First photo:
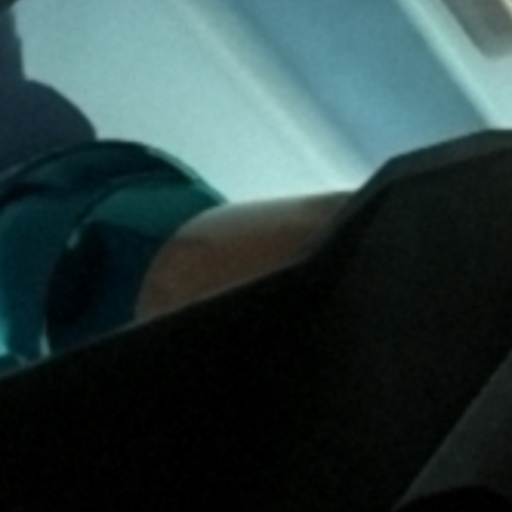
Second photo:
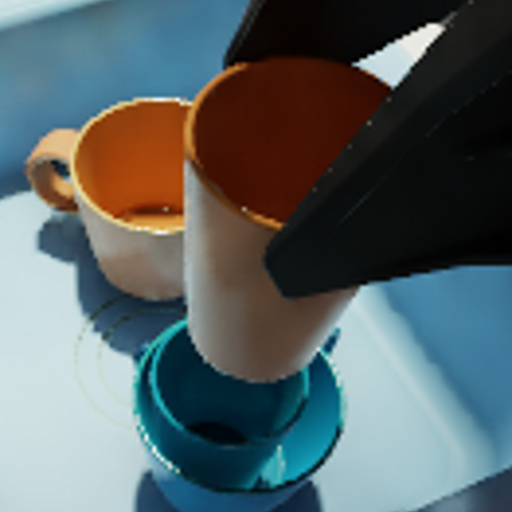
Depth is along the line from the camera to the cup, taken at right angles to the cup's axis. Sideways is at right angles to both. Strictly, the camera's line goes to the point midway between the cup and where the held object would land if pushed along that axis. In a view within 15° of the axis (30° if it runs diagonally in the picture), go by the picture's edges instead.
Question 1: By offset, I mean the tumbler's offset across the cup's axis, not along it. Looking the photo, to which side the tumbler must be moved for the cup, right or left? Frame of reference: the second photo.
Left
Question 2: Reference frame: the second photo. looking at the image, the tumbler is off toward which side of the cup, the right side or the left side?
the right side
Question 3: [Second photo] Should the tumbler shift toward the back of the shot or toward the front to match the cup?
Toward the back
